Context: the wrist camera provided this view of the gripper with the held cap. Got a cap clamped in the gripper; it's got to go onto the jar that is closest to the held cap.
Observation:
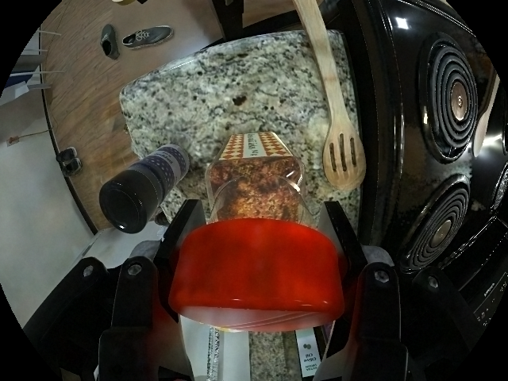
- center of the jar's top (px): (262,245)
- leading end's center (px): (258,266)
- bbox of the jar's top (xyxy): [204, 194, 317, 279]
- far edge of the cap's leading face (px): (263,289)
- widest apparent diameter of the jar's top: 113 px
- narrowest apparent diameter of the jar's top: 84 px
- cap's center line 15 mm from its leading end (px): (256,304)
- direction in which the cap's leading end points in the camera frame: [0.06, -0.66, 0.75]
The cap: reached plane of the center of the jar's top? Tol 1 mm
no
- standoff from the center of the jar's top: 14.9 mm
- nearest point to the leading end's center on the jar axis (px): (264,271)
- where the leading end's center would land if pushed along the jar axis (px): (256,239)
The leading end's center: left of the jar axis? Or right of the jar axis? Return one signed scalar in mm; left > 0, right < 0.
2.3
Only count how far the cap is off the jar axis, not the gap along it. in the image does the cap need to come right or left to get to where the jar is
right
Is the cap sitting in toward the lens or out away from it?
in
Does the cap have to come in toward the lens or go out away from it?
out
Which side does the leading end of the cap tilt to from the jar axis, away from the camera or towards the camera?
towards
